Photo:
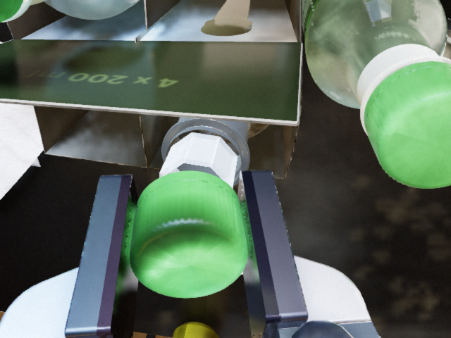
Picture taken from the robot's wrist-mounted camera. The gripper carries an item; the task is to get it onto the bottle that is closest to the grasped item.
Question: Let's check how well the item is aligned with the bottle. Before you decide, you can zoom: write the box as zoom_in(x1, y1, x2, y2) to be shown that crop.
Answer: zoom_in(100, 120, 290, 310)
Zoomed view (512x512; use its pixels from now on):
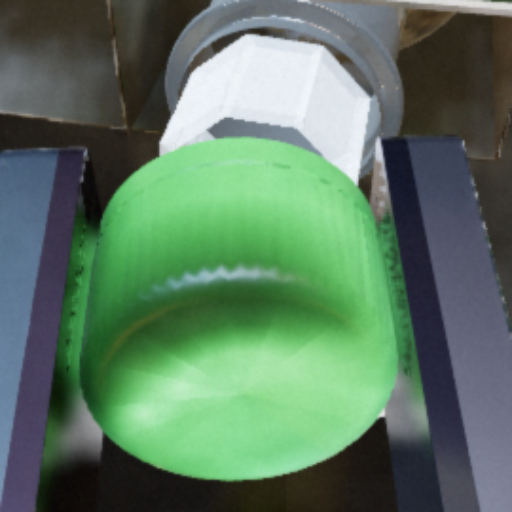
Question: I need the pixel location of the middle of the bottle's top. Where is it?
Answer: (256,191)
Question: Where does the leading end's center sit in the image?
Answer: (239,247)
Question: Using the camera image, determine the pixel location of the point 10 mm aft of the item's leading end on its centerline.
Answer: (240,327)
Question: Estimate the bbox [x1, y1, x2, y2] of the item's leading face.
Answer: [98, 136, 376, 341]
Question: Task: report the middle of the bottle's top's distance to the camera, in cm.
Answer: 9.4 cm
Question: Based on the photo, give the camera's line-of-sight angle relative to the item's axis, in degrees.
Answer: 42
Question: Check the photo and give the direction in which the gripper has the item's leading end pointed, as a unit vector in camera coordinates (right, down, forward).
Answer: [-0.09, -0.58, 0.81]
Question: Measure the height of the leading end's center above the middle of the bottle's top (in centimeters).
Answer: 0.65
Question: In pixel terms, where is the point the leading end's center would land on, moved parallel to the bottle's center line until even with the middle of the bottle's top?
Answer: (253,203)
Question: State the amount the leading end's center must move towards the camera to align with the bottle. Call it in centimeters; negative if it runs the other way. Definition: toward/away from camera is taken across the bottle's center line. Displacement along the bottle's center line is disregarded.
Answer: 0.16
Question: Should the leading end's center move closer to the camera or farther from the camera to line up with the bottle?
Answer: closer
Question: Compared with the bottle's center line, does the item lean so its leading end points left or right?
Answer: left
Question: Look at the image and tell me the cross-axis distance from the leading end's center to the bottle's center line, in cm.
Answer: 0.16
